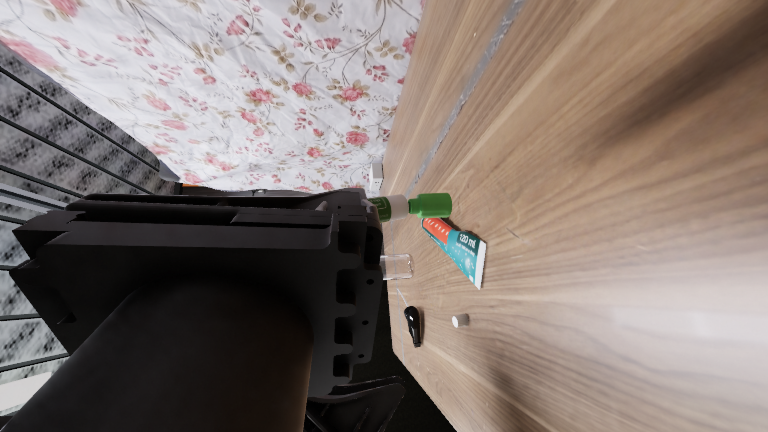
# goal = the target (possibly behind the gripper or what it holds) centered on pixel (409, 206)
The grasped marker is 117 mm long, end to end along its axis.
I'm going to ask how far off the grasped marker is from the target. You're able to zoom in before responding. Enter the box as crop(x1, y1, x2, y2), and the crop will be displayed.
crop(340, 160, 440, 260)
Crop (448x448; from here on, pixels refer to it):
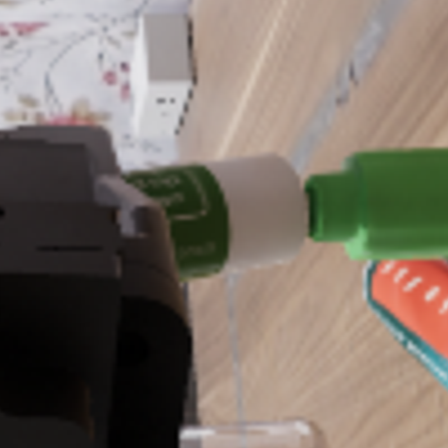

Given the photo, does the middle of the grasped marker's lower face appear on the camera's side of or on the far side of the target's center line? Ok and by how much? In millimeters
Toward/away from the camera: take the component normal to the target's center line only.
Can't tell exactly from this view: somewhere between 1 mm to the far side and 13 mm to the far side. A closer look or another angle would help.

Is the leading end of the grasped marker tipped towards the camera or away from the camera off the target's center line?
Away

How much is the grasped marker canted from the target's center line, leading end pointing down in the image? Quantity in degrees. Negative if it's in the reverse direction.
-6
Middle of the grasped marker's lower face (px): (278, 207)
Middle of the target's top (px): (310, 208)
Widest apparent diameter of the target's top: 69 px
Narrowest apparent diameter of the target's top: 17 px
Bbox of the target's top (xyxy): [301, 173, 319, 242]
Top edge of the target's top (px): (309, 172)
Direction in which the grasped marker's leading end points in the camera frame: [0.87, -0.15, 0.47]
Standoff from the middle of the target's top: 4 mm
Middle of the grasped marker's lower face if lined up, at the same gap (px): (282, 209)
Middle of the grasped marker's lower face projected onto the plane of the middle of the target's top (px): (305, 206)
